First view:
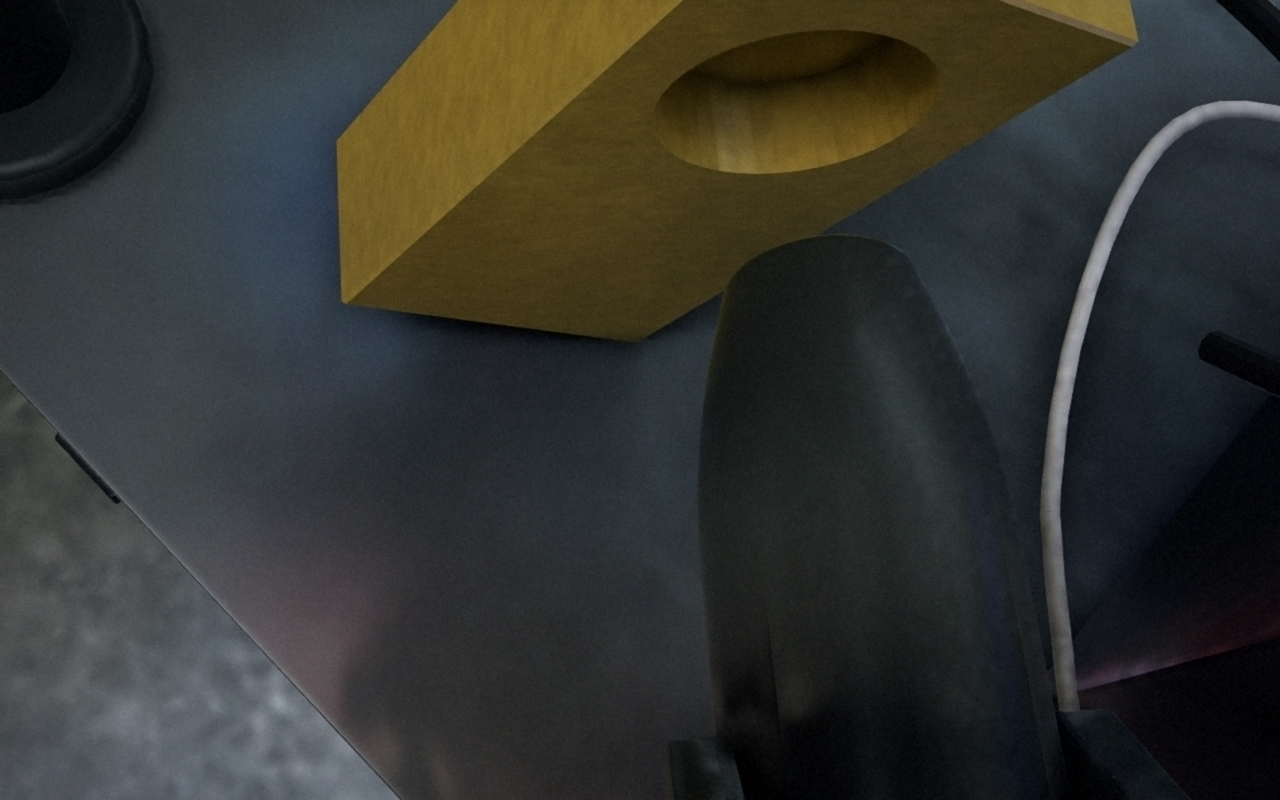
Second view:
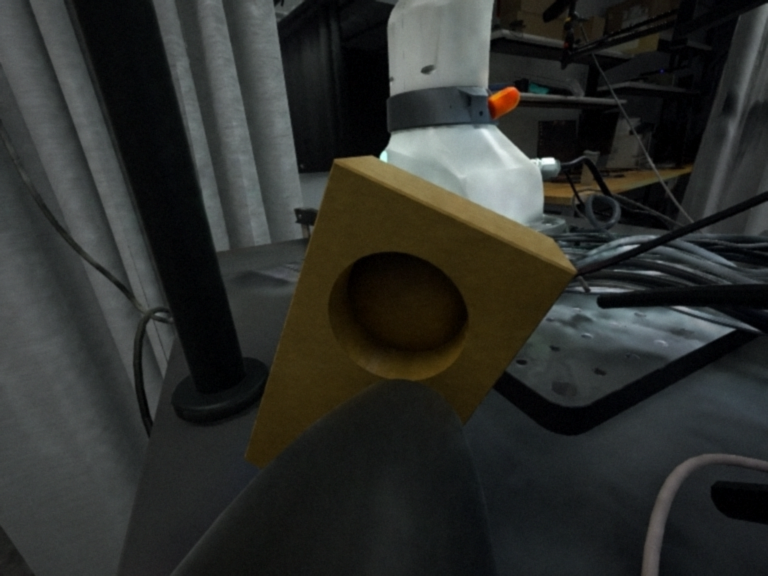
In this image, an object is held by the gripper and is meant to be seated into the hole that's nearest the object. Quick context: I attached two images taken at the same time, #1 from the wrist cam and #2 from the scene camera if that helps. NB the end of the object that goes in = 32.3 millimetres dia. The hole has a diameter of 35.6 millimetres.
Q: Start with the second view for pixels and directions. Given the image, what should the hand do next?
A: Tilt the object's tail end 3° right and 5° away from the camera, pivoting on its leading end. Move the object 11.0 mm left and 15.3 mm towards the camera. Then slide it straight in.
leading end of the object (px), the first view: (817,275)
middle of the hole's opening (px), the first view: (795,108)
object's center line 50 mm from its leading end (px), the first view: (870,644)
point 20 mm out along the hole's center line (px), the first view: (815,257)
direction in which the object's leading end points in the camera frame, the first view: [-0.08, -0.91, 0.40]
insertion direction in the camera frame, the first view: [-0.09, -0.95, 0.29]
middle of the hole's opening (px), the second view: (394,321)
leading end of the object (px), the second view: (407,425)
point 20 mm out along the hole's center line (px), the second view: (371,368)
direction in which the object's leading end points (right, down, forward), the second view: [0.29, -0.27, 0.92]
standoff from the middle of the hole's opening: 15.1 mm
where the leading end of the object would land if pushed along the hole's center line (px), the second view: (418,383)
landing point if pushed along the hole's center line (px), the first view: (803,173)
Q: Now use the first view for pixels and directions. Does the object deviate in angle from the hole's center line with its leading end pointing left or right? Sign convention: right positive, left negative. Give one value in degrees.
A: 0
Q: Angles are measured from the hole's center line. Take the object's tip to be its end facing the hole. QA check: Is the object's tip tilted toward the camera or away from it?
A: The tip is tilted 6° away from the camera.
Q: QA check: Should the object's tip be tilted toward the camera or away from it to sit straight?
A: The tip should be tilted 6° toward the camera.
